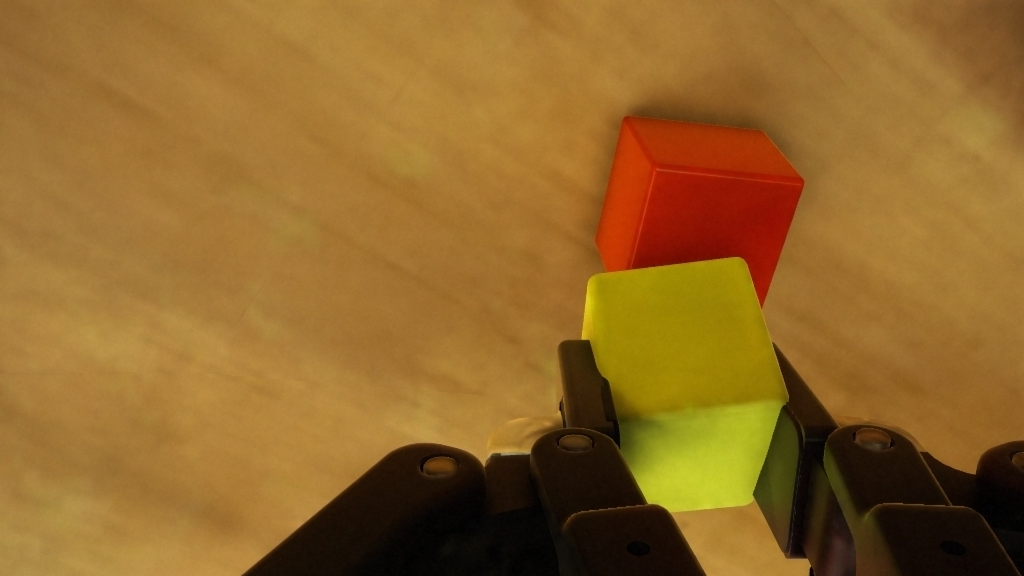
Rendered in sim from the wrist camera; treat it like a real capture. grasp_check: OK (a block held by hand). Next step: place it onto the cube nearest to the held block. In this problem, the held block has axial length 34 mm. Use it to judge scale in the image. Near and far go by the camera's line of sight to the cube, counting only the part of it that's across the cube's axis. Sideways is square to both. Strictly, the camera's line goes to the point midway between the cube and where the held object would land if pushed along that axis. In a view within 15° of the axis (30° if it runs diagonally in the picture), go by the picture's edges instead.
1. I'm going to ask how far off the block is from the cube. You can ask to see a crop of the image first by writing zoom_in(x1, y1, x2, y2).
zoom_in(390, 50, 890, 550)
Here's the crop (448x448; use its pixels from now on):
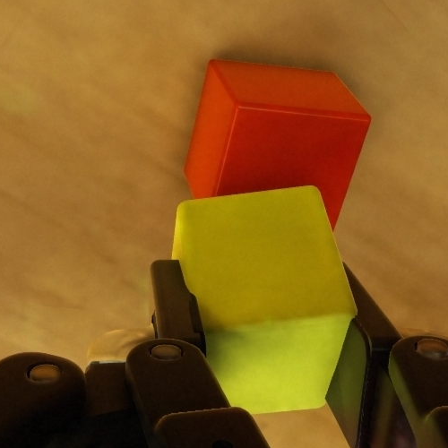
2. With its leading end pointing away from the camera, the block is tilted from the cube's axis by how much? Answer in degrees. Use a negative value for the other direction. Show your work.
Leading end at (239, 240)
30 mm back along its center line: (260, 354)
If it were straight, that would be at (279, 329)
The difference has a component of 17.5 px away from the camera
At about 4.06 px/mm, that's 17.5 / 4.06 = 4.3 mm
Its tail end leans asin(4.3 / 30) = 8° that way, so its leading end points toward the camera
Final answer: -8
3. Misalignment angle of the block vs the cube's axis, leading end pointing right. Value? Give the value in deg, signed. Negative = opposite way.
10
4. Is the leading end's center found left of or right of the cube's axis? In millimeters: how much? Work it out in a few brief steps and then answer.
Leading end at (239, 240), cube at (287, 174)
Gap along the axis ≈ 18.8 mm
Pushed straight on, it lands at (219, 196)
Its miss has a component of 70.6 px left
Scale that way ≈ 4.37 px/mm
Offset = 70.6 / 4.37 = 16.2 mm
Final answer: Left, 16.2 mm
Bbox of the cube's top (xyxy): [204, 103, 375, 237]
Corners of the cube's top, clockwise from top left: (234, 103), (375, 116), (334, 237), (204, 229)
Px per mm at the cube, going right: 4.4
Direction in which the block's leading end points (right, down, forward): [-0.02, -0.69, 0.73]
